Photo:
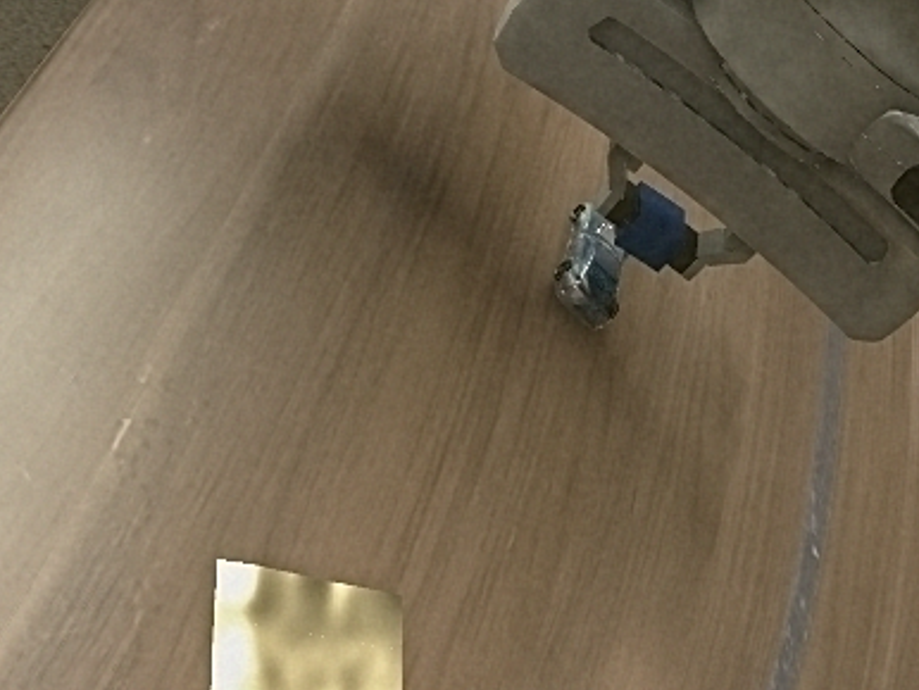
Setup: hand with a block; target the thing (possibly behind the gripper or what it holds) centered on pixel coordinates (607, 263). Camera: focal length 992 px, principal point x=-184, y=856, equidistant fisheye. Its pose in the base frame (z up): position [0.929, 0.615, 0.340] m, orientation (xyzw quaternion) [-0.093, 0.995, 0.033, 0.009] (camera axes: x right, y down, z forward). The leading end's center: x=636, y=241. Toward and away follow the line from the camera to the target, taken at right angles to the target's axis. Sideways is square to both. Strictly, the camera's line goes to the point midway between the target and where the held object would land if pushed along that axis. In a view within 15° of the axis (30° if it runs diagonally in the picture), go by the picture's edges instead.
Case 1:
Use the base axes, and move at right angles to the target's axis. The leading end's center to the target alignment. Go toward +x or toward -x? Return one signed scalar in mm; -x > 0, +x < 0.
3

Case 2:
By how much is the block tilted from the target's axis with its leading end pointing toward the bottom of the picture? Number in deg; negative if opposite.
9

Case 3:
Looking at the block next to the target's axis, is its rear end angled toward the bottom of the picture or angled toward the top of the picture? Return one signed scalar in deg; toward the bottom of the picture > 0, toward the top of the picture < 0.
-9

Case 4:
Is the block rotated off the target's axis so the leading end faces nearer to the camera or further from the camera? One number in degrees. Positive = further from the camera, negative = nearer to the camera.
3

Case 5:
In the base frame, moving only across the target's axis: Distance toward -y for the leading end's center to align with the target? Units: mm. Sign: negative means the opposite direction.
1

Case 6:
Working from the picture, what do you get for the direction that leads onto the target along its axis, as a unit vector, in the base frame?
[0.00, 0.00, -1.00]

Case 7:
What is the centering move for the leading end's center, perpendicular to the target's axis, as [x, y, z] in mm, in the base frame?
[-2.5, -1.3, 0.0]

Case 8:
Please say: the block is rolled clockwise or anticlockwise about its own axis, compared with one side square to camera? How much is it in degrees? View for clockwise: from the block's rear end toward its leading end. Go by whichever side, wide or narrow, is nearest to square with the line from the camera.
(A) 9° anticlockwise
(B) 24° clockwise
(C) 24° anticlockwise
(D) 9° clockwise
C

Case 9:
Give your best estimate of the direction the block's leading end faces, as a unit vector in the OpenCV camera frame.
[0.15, 0.04, 0.99]

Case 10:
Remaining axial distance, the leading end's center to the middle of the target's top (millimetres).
26 mm

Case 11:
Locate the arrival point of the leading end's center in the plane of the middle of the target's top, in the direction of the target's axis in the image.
x=603, y=263

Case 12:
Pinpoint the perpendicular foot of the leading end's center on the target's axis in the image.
x=640, y=241

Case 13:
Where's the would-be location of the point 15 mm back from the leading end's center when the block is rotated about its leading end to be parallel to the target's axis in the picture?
x=656, y=227
